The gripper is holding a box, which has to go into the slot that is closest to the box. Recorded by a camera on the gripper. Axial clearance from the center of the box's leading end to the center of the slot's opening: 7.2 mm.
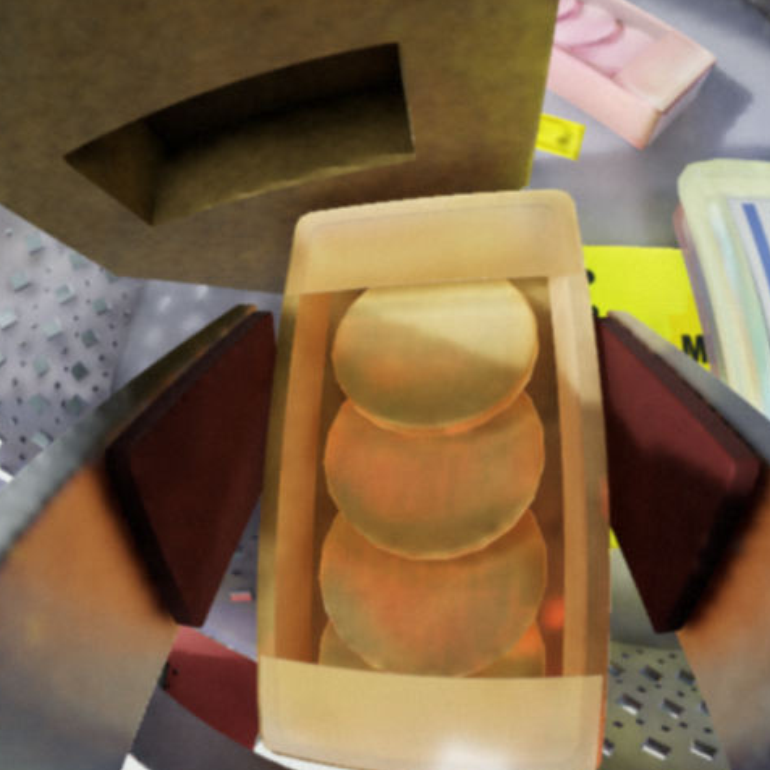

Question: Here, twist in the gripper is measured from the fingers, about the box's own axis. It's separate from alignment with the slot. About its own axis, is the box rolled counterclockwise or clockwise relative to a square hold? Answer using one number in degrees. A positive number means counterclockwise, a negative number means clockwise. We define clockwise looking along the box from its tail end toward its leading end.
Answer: 10

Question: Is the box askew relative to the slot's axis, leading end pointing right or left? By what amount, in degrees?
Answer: right, 9 degrees

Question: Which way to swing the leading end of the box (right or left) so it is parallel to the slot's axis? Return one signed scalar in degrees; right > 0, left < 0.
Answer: -9

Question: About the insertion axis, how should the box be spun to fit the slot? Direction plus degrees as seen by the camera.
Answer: CW 4°

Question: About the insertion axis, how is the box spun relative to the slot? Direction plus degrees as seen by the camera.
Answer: CCW 4°

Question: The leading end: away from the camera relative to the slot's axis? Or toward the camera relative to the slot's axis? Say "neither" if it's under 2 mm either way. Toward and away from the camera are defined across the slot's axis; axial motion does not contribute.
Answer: away

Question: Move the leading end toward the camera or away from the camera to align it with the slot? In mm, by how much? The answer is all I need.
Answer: toward, 21.9 mm

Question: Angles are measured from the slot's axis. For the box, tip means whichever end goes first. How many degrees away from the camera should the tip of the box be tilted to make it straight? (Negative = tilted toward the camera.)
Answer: -6°

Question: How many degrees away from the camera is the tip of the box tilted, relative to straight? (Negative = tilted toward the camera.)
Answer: 6°
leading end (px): x=438, y=231
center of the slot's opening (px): x=241, y=147
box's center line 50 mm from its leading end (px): x=436, y=502
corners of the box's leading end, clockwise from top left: x=299, y=212, x=568, y=186, x=559, y=255, x=337, y=271
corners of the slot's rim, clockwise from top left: x=60, y=156, x=400, y=41, x=420, y=159, x=148, y=228
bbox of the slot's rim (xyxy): [60, 41, 420, 228]
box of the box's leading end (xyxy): [299, 186, 568, 271]
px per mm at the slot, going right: 6.2
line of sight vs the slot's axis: 49 degrees
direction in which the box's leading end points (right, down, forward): [0.01, -0.95, 0.32]
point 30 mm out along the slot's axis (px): x=236, y=326
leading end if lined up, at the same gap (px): x=238, y=183
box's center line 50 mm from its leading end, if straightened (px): x=480, y=499
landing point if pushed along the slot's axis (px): x=433, y=200
